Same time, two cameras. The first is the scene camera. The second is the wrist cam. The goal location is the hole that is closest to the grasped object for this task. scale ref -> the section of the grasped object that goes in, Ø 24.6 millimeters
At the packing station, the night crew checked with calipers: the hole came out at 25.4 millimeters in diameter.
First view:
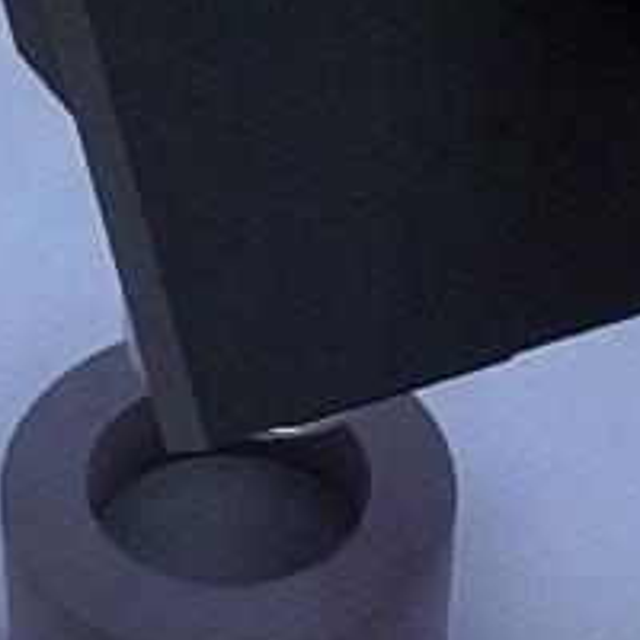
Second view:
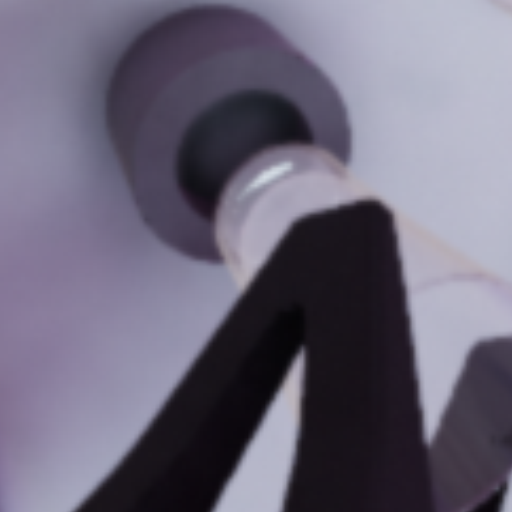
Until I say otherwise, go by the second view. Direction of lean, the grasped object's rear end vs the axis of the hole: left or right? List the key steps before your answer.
Leading end at (281, 208)
50 mm back along its center line: (422, 383)
If it were straight, that would be at (407, 388)
The difference has a component of 15.1 px right
At about 7.66 px/mm, that's 15.1 / 7.66 = 2.0 mm
Its rear end leans asin(2.0 / 50) = 2° that way, so its leading end points left
Final answer: Right

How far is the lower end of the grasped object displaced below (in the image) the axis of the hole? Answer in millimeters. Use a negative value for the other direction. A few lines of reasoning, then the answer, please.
Leading end at (281, 208), hole at (246, 158)
Gap along the axis ≈ 15.4 mm
Pushed straight in, it lands at (255, 171)
Its miss has a component of 14.1 px down in the image
Scale that way ≈ 5.25 px/mm
Offset = 14.1 / 5.25 = 2.7 mm
Final answer: 2.7

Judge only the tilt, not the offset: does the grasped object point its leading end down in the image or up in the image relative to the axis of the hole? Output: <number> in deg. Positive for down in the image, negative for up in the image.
0

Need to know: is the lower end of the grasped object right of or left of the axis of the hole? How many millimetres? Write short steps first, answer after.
Leading end at (281, 208), hole at (246, 158)
Gap along the axis ≈ 15.4 mm
Pushed straight in, it lands at (255, 171)
Its miss has a component of 8.7 px right
Scale that way ≈ 5.48 px/mm
Offset = 8.7 / 5.48 = 1.6 mm
Final answer: Right, 1.6 mm
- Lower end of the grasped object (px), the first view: (263, 350)
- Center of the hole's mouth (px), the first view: (227, 478)
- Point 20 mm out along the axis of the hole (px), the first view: (228, 316)
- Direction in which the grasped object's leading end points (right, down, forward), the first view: [0.02, 0.72, 0.70]
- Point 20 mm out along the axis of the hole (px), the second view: (280, 207)
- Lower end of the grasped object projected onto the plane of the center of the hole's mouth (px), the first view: (262, 473)

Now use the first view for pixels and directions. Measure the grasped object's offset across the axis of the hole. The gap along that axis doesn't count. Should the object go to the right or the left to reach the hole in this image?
The left

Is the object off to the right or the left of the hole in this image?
The right
